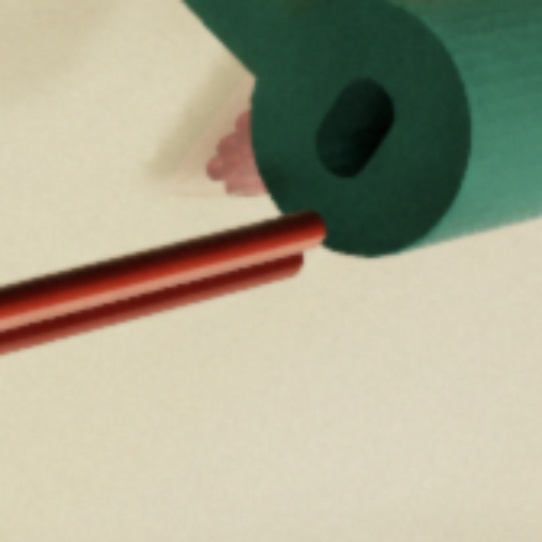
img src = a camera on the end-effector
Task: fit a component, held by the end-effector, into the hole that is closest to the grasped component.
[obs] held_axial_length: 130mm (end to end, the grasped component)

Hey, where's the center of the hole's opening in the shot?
(353, 128)

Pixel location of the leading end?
(296, 244)

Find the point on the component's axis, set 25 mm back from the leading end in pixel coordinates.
(40, 310)

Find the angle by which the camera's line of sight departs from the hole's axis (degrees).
42 degrees

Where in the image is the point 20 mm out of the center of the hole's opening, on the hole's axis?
(147, 173)

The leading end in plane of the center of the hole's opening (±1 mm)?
No

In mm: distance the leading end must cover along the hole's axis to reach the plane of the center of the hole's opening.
10.3 mm

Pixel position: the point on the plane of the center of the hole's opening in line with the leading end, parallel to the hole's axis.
(401, 218)

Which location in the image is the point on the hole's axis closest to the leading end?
(249, 151)

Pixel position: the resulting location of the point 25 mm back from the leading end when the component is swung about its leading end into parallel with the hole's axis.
(19, 311)

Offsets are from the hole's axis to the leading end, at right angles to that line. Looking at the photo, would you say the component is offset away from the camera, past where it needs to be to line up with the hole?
No

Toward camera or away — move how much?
2.3 mm away from the camera.

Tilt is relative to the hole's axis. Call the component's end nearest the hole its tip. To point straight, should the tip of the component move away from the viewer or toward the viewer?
toward

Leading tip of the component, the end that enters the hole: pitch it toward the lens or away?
Toward the lens

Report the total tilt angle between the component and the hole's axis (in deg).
4 degrees
